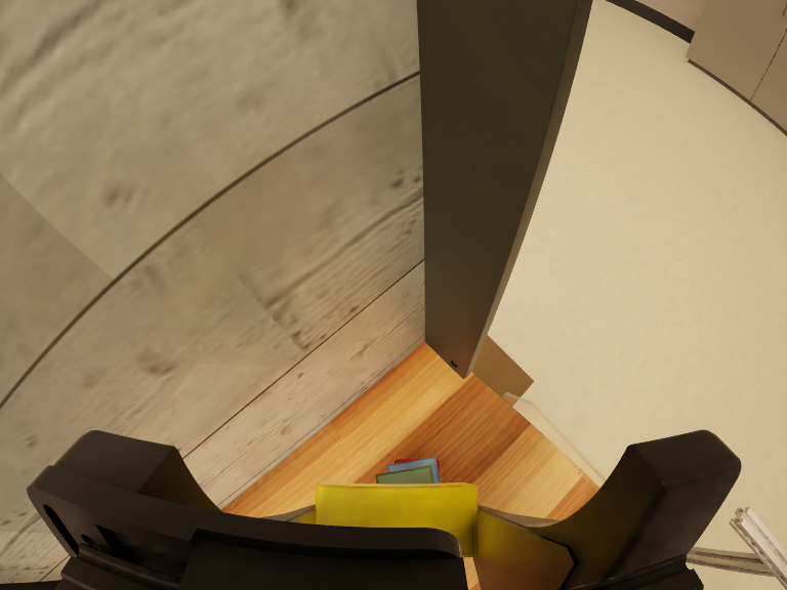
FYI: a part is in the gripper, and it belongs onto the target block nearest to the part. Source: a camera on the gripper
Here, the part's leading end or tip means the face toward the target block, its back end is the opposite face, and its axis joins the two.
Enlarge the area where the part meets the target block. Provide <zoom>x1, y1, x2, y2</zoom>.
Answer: <zoom>290, 390, 490, 590</zoom>
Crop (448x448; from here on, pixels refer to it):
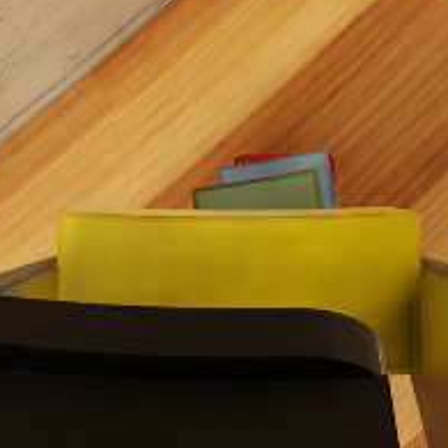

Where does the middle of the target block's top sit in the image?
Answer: (264, 240)

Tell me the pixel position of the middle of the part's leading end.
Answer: (237, 280)

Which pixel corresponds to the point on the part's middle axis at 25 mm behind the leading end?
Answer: (238, 298)

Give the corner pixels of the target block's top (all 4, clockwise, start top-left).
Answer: (190, 189), (315, 167), (338, 288), (211, 309)

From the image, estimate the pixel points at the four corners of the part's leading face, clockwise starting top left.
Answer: (83, 205), (390, 205), (391, 344), (81, 344)

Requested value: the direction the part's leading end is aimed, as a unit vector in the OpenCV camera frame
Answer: [-0.01, 0.43, 0.90]

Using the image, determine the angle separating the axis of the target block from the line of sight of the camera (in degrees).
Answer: 4°

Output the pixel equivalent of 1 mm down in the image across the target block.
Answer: 4.3

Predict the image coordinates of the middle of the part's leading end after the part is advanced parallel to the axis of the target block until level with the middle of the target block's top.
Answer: (245, 268)

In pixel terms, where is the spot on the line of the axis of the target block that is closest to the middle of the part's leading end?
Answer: (258, 247)

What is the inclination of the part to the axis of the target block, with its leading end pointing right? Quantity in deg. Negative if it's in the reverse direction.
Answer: -5

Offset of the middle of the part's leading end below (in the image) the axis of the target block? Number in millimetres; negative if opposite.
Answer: 6.8

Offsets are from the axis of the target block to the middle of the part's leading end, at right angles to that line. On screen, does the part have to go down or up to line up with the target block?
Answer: Up

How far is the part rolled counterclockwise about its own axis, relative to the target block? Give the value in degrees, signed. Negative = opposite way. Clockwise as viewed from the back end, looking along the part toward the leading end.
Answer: -10

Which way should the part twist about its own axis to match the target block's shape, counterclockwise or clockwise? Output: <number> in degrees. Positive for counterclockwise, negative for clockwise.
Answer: 10

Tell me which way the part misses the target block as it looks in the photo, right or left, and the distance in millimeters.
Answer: Left, 4.1 millimeters

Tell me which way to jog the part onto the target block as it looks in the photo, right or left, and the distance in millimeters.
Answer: Right, 4.1 millimeters
